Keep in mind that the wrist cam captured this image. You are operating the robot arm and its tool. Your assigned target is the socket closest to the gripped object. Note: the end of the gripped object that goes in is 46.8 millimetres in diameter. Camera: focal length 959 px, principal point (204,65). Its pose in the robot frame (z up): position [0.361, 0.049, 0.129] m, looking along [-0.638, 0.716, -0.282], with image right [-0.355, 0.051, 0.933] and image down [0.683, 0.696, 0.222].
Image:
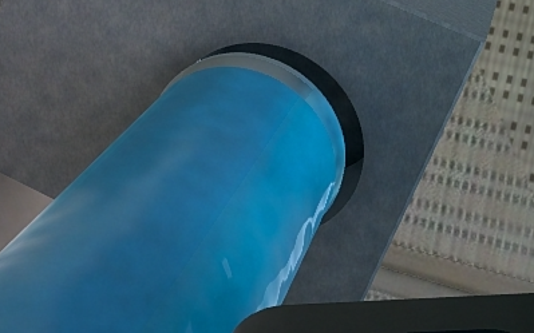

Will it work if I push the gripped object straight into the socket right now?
No. Tilt the gripped object's back end 3.0 degrees up in the image, pivoting on its leading end. Shift the gripped object 2.1 mm right. Then push it straight in.
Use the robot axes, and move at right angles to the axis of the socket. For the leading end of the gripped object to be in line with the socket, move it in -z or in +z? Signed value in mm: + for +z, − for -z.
2.1
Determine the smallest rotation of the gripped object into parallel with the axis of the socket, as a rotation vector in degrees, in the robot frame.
[0, 1, -3]
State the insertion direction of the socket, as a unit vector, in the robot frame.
[-0.89, 0.46, 0.00]
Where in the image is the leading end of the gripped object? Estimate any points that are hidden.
(249,143)
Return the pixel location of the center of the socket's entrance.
(261,142)
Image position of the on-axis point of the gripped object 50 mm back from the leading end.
(172,251)
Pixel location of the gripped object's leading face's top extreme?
(249,51)
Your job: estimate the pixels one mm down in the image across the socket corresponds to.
3.9
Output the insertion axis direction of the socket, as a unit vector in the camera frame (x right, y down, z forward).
[0.34, -0.29, 0.90]
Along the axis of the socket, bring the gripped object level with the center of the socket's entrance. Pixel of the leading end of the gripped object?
(253,138)
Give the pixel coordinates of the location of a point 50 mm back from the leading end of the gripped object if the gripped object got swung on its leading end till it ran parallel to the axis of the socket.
(170,238)
